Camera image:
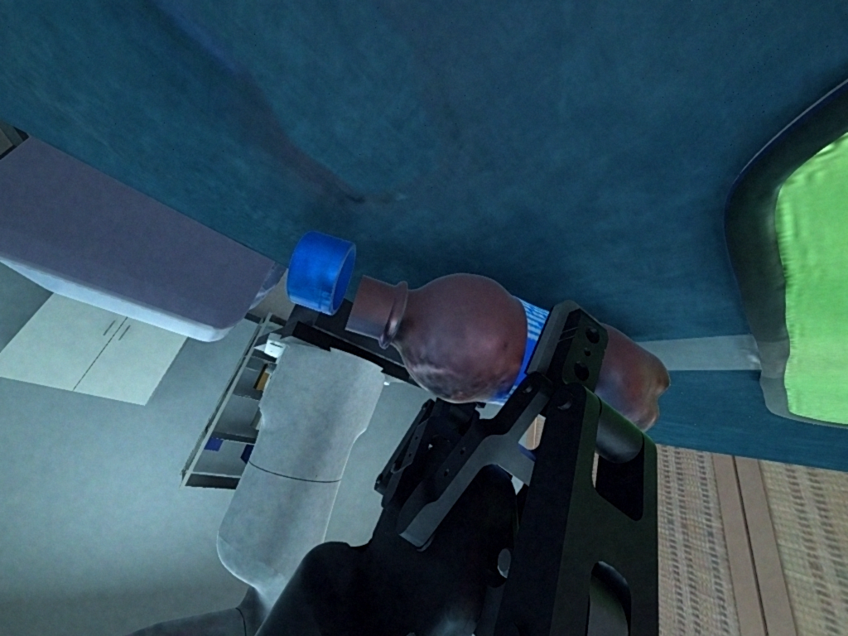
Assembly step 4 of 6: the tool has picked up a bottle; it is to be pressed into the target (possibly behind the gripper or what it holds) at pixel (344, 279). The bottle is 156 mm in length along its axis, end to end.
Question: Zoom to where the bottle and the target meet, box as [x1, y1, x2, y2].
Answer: [310, 120, 610, 420]
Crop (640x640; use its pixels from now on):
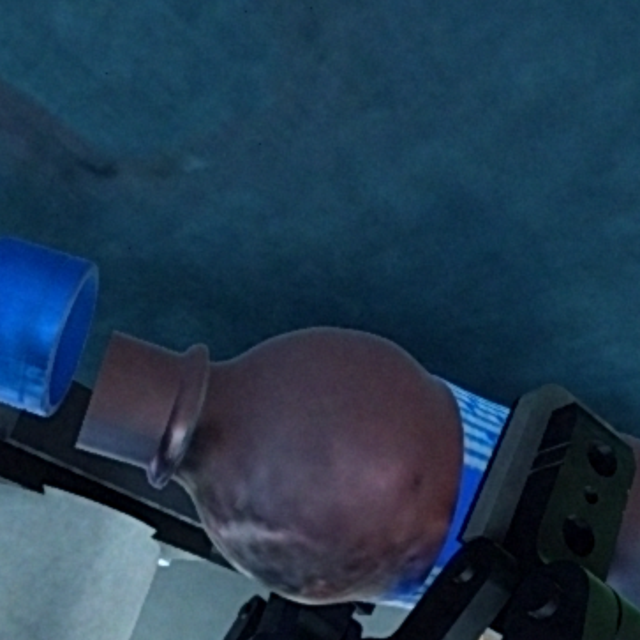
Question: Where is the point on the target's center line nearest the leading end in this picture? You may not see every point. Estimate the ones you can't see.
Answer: (98, 349)
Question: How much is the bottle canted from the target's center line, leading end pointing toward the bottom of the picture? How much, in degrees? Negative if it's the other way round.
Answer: -0.4
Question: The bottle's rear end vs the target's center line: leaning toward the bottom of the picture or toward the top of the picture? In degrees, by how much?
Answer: Down, 0.4°
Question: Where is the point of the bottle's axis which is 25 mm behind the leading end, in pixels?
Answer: (206, 425)
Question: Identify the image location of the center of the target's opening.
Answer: (73, 341)
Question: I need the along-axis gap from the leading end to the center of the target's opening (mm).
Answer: 5 mm
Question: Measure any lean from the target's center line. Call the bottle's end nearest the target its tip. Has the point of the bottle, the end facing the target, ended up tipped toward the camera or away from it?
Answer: Toward the camera
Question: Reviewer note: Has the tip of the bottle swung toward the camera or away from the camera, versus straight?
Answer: The tip has swung 5.2° toward the camera.
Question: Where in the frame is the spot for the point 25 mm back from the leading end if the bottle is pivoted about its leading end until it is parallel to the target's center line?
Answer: (207, 425)
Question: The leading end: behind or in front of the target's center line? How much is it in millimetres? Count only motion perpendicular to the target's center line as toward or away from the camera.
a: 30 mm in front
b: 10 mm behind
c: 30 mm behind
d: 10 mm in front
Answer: b
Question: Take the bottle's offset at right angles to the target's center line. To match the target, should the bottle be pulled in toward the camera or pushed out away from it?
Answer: Pulled in
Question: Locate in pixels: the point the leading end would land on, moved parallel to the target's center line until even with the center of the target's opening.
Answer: (69, 380)
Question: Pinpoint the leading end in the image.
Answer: (92, 387)
